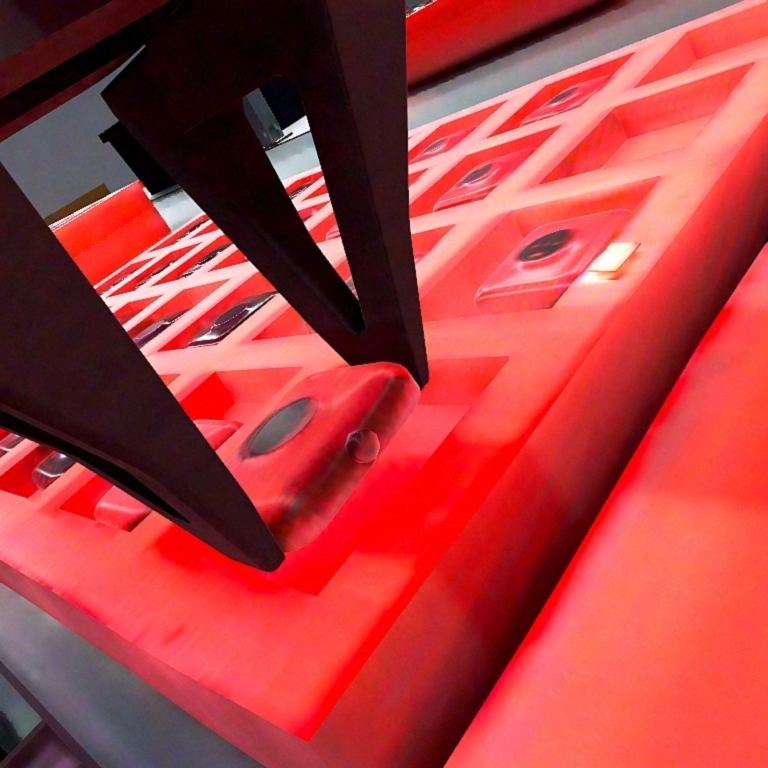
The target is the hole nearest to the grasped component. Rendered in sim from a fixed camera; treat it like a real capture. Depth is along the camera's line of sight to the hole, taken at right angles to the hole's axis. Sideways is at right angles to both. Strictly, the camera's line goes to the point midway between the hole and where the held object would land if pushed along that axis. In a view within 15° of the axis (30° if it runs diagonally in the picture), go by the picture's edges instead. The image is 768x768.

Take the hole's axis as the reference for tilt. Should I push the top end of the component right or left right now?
Right

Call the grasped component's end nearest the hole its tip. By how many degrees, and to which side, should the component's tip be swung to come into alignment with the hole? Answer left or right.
5 degrees, left

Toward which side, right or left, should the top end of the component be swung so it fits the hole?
right

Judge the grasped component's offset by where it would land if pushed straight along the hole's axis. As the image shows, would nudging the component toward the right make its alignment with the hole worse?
No

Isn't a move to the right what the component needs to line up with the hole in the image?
Yes

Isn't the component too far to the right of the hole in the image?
No

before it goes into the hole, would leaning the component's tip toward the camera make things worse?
yes

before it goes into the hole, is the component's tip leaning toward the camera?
yes

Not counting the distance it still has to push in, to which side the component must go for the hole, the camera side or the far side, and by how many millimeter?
To the far side, 7 mm.
